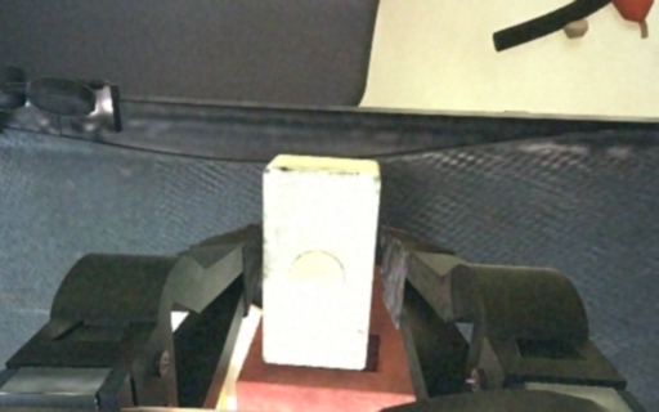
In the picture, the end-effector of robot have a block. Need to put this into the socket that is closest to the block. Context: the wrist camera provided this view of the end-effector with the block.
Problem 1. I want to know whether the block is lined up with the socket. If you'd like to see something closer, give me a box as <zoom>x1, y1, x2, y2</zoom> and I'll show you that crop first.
<zoom>140, 2, 550, 412</zoom>
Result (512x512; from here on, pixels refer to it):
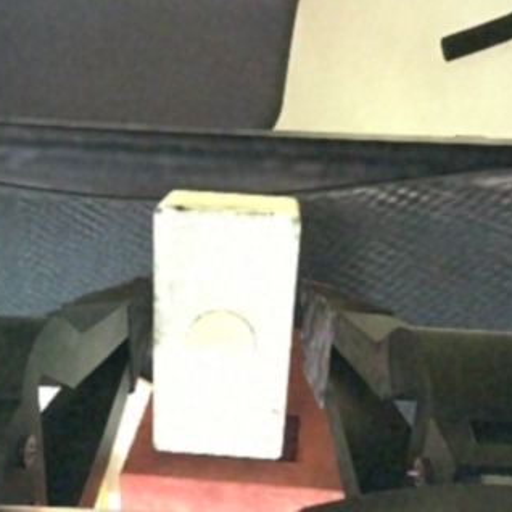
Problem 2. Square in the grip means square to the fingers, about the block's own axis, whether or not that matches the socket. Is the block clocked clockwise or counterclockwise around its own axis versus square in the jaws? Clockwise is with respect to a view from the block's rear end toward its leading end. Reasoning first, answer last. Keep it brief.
Across its leading end, its midline runs from (160, 429) to (281, 437)
Square in the fingers, that would run from (160, 432) to (280, 435)
So it's rolled about 4° clockwise
So: clockwise
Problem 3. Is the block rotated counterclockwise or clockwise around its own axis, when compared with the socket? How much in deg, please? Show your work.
Across its leading end, its midline runs from (160, 429) to (281, 437)
Matched to the socket, that would run from (160, 429) to (281, 437)
So it's rolled about 0°
So: 0°
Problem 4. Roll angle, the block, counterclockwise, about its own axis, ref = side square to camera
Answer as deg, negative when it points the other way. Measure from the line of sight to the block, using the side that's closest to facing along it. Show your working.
Across its leading end, its midline runs from (160, 429) to (281, 437)
Square to the camera, that would run from (160, 432) to (280, 434)
So it's rolled about 5° clockwise
So: -5
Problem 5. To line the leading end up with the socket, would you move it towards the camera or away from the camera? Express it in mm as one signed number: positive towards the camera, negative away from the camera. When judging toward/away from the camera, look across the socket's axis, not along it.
-4.9
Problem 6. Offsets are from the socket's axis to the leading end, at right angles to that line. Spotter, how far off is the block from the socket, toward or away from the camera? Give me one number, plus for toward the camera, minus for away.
+4.9 mm
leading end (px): (220, 433)
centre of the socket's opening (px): (239, 433)
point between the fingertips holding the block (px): (226, 298)
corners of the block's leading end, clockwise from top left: (167, 409), (281, 417), (281, 460), (153, 451)
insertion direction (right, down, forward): [-0.04, 0.94, 0.33]
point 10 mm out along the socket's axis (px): (240, 405)
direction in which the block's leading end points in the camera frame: [-0.03, 0.95, 0.30]
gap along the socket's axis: 3.4 mm
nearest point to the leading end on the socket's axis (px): (240, 424)
